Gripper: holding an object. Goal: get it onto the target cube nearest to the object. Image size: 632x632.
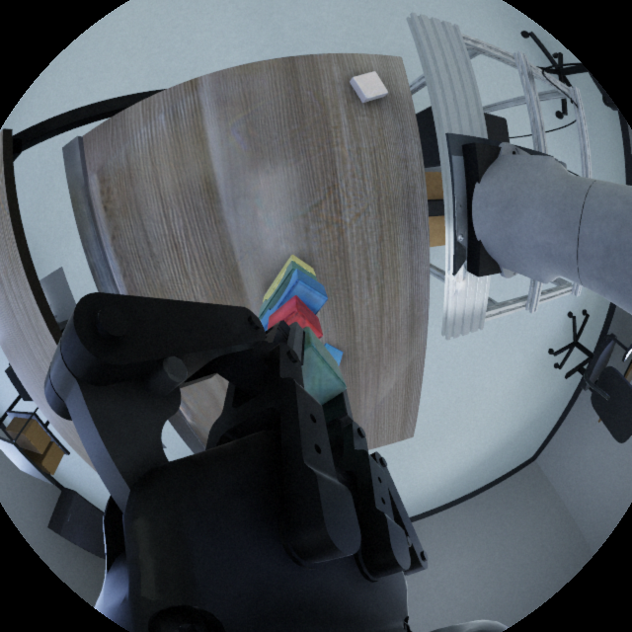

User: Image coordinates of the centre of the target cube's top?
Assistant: [295, 336]

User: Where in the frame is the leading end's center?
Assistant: [301, 359]

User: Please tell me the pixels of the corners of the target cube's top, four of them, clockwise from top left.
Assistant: [266, 335], [297, 309], [323, 336], [293, 359]

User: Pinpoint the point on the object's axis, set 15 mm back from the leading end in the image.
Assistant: [302, 372]

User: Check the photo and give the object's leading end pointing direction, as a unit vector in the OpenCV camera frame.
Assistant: [-0.10, -0.26, 0.96]

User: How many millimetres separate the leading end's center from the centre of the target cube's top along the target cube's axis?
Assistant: 40.7 mm

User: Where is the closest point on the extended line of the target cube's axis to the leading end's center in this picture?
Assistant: [298, 371]

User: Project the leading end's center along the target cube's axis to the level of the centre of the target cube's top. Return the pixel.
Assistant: [297, 325]

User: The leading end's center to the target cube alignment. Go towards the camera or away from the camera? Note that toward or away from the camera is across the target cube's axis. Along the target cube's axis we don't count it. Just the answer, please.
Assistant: Away

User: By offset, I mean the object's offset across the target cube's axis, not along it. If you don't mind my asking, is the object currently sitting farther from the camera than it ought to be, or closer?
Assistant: closer

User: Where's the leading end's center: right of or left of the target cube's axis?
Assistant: Right

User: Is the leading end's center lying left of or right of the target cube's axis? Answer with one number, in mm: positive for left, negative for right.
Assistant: -2.2

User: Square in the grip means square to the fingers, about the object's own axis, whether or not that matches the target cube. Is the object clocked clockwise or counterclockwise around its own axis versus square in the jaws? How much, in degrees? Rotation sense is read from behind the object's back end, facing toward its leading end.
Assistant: 1° clockwise

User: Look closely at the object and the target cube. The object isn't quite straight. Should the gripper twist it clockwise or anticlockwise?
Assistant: anticlockwise

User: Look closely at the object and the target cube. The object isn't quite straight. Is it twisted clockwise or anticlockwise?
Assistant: clockwise

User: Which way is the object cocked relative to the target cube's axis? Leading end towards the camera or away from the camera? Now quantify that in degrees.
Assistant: 11° away

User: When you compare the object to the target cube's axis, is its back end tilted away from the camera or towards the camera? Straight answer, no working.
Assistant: Towards
